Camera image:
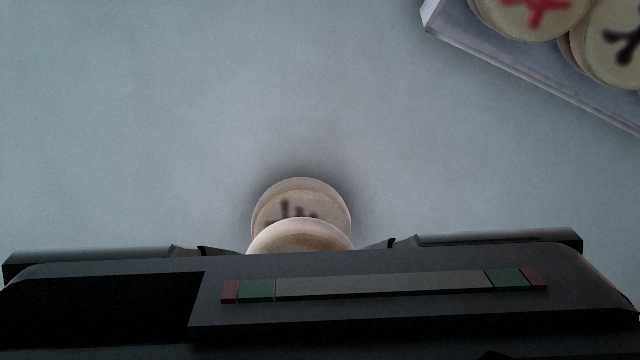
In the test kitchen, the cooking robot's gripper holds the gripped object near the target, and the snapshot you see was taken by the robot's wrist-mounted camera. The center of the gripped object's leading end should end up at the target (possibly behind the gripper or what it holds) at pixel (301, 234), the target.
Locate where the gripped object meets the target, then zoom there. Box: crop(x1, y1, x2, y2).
crop(170, 90, 440, 360)
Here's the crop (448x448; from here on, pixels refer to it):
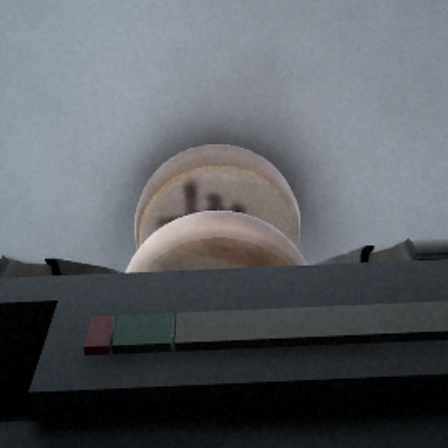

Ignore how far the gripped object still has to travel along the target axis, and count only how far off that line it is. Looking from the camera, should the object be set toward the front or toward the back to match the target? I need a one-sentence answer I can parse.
It should be set toward the back.

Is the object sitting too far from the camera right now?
No

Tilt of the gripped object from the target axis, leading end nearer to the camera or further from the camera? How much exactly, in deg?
Further, 1.4°

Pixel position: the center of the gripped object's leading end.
x=217, y=294

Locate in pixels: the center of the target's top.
x=218, y=240

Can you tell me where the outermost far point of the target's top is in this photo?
x=221, y=313

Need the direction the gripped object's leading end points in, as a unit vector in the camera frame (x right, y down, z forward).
[-0.03, -0.33, 0.94]

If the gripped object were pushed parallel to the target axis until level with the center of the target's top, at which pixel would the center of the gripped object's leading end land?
x=214, y=218

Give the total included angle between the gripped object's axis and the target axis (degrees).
1.5°
